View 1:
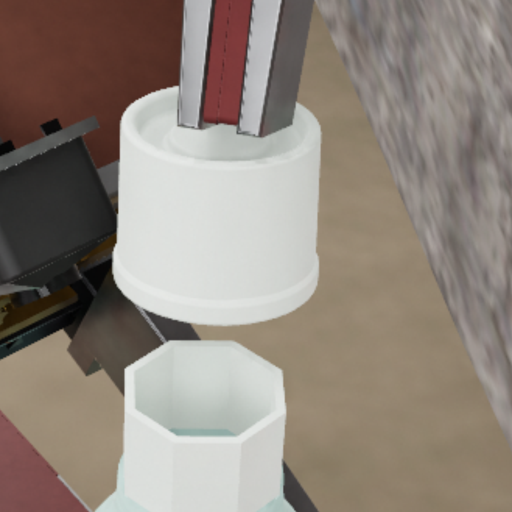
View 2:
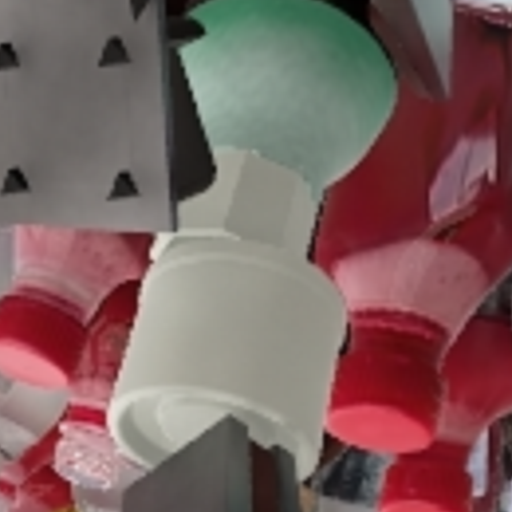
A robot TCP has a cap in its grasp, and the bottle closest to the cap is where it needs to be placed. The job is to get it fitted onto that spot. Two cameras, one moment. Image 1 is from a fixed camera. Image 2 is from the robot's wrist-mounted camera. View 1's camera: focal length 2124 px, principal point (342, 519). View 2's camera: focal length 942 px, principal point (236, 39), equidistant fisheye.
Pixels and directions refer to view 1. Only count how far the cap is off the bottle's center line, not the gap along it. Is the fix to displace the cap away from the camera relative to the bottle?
No

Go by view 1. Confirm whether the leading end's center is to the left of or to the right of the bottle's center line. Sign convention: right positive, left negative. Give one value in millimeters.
1

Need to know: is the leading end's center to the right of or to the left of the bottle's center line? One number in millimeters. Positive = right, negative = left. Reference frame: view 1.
1

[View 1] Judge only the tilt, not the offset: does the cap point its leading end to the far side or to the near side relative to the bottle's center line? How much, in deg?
8.5° to the near side

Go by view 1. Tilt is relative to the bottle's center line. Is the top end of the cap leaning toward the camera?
No
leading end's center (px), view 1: (215, 280)
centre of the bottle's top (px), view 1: (204, 390)
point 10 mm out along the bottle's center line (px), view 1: (206, 338)
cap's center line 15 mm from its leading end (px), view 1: (218, 191)
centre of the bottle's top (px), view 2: (222, 271)
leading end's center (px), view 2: (245, 300)
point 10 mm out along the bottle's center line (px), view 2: (206, 322)
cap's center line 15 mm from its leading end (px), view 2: (226, 381)
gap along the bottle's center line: 11 mm
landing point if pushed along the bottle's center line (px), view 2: (262, 243)
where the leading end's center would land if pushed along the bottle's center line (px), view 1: (213, 336)

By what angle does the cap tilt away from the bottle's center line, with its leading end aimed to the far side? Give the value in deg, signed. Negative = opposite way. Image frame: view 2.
8.2

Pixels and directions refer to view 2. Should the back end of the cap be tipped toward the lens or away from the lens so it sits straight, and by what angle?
Away from the lens, 8.2°
